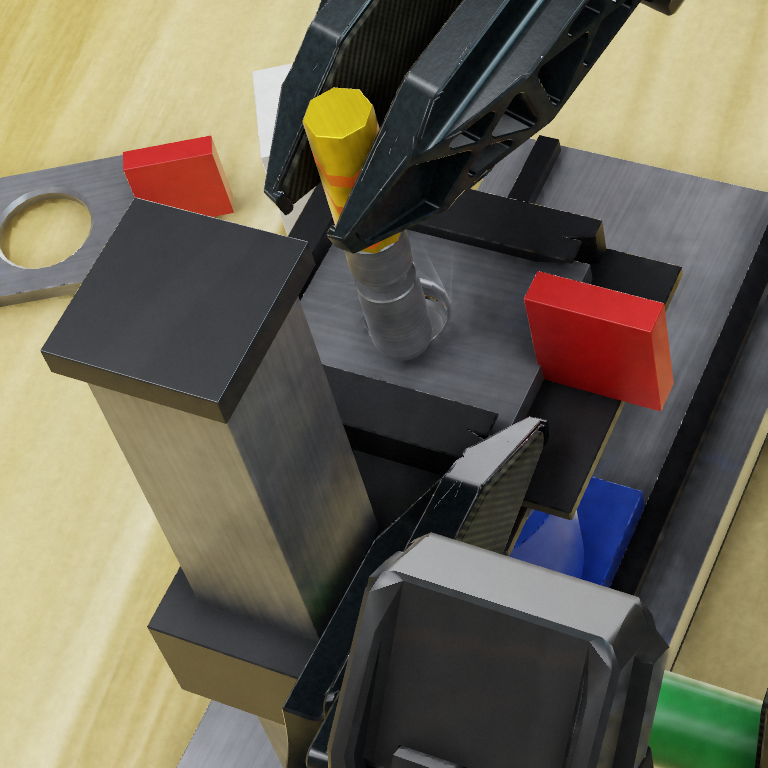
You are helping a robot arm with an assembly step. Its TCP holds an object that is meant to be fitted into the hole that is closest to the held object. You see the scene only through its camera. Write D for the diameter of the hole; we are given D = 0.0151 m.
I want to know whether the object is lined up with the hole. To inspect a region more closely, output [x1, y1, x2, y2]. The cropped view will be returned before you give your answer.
[280, 210, 520, 450]
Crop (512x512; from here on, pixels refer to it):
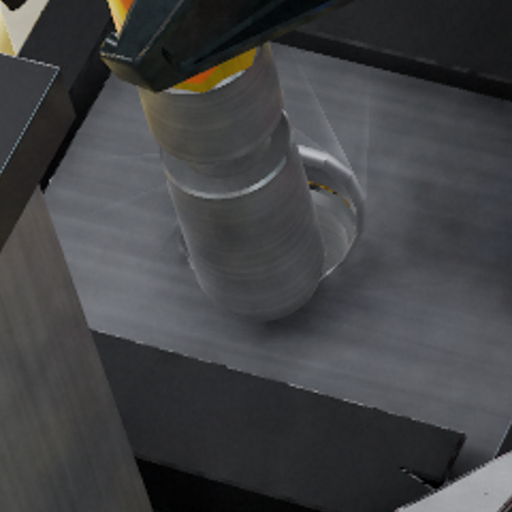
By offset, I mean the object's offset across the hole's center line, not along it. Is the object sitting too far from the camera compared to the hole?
No
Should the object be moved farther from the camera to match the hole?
Yes
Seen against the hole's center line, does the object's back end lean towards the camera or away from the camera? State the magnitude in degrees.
0.7° away
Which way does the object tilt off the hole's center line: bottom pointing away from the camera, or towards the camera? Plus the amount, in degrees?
0.7° towards
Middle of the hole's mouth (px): (272, 219)
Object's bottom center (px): (265, 277)
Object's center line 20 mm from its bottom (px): (226, 143)
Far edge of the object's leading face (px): (252, 232)
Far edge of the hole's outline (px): (253, 152)
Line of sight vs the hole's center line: 37.7°
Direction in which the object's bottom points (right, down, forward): [0.18, 0.57, 0.80]
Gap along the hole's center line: 1.7 mm
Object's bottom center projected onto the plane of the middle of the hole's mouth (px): (268, 288)
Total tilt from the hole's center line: 0.7°
